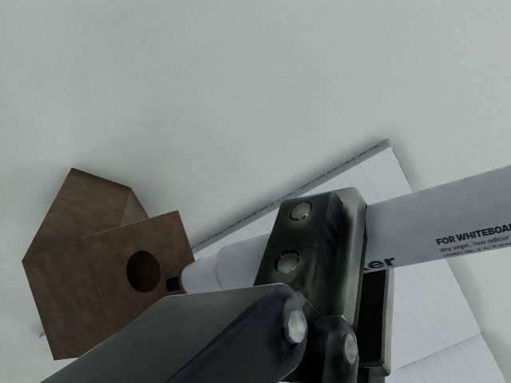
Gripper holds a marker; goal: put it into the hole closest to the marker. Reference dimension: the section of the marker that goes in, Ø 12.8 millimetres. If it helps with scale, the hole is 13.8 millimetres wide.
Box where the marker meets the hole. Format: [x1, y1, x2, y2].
[40, 150, 270, 380]
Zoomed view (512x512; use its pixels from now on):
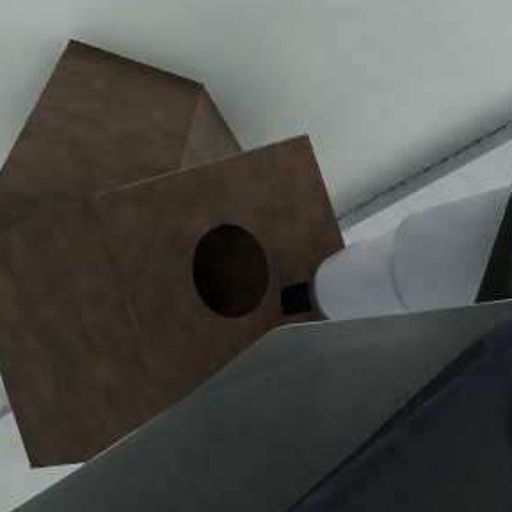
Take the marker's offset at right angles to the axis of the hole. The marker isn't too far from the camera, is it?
Yes, it is.
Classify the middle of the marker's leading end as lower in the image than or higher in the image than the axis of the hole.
lower
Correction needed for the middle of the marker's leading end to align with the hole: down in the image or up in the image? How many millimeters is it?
up, 6.5 mm
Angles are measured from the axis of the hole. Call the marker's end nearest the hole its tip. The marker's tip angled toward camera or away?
toward
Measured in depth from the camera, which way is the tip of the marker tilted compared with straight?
Toward the camera
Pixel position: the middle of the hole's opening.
(231, 270)
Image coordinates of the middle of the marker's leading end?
(283, 302)
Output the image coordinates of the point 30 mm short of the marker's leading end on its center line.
(444, 264)
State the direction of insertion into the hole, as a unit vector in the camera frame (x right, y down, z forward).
[-0.78, 0.28, 0.56]
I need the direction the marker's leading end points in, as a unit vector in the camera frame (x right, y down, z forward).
[-0.84, 0.28, 0.48]
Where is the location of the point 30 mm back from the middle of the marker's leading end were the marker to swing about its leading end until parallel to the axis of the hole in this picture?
(431, 267)
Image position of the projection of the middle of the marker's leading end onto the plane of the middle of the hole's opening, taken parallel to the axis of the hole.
(279, 303)
